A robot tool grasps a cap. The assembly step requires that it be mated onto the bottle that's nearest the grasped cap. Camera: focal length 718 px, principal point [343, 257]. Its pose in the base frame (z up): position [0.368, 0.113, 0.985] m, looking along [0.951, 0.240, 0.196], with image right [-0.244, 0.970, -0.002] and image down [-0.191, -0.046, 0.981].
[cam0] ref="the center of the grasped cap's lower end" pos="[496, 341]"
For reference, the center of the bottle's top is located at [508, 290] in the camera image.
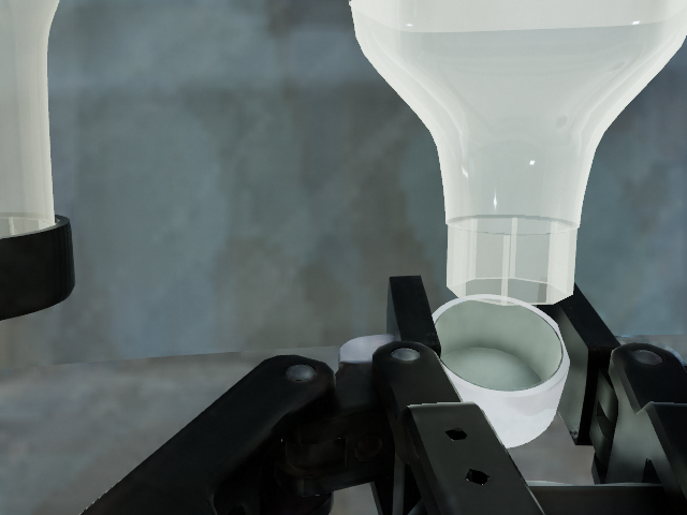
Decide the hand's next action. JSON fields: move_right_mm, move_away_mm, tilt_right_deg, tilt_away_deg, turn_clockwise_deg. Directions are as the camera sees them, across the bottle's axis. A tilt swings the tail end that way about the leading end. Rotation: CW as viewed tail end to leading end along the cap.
{"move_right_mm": 1.9, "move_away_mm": -0.6, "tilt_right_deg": 6, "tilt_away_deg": -26, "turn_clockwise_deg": 0}
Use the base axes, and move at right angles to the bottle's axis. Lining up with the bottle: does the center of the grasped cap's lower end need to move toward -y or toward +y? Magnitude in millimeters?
1.4 mm +y
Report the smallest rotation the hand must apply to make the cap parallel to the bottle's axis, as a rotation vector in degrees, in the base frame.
[6, -26, 0]
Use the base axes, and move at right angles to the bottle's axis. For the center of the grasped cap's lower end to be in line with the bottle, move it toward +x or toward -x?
-x
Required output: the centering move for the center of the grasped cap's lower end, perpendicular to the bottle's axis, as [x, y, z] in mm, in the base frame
[-1.4, 1.4, 0.0]
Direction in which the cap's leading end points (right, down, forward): [0.01, -0.79, -0.62]
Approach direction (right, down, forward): [0.00, -0.98, -0.20]
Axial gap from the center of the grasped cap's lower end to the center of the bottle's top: 11.3 mm
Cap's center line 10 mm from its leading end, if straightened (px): [494, 386]
